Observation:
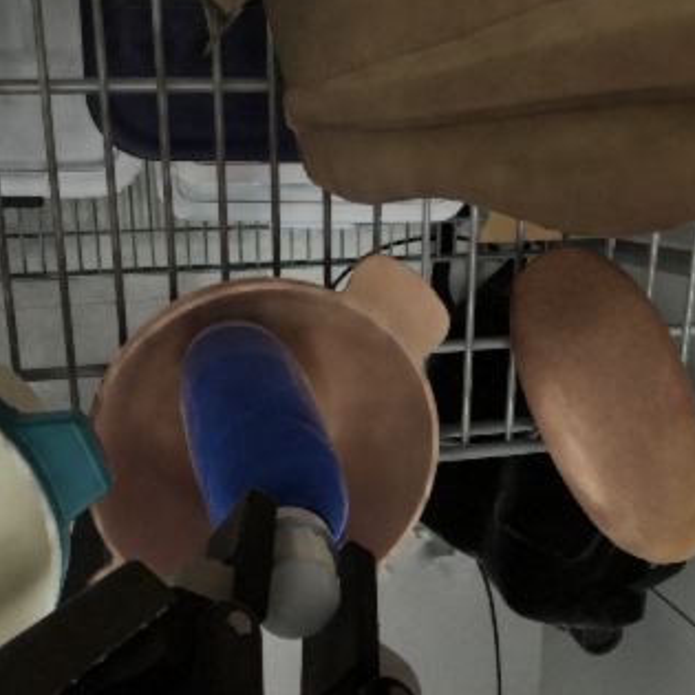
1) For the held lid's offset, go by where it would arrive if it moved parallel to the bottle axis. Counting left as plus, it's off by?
4 mm
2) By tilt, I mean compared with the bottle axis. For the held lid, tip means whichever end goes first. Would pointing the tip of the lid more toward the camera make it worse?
No
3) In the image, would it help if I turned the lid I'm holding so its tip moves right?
No
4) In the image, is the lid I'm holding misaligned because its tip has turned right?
Yes
